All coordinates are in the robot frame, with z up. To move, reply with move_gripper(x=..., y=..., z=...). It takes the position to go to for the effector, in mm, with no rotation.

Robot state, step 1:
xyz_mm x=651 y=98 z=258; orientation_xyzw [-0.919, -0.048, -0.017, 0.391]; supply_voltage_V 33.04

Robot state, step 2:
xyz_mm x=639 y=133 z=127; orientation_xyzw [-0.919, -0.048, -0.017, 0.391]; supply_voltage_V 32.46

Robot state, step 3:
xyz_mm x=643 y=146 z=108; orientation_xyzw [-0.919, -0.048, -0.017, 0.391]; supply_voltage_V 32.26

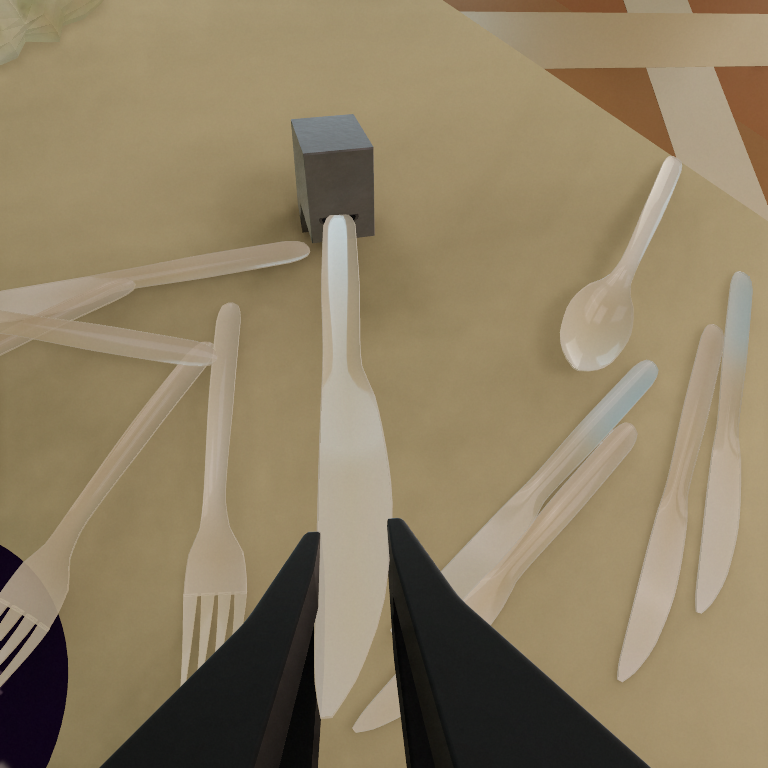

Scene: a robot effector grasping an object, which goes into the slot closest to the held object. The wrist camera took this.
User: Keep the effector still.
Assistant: move_gripper(x=643, y=146, z=108)
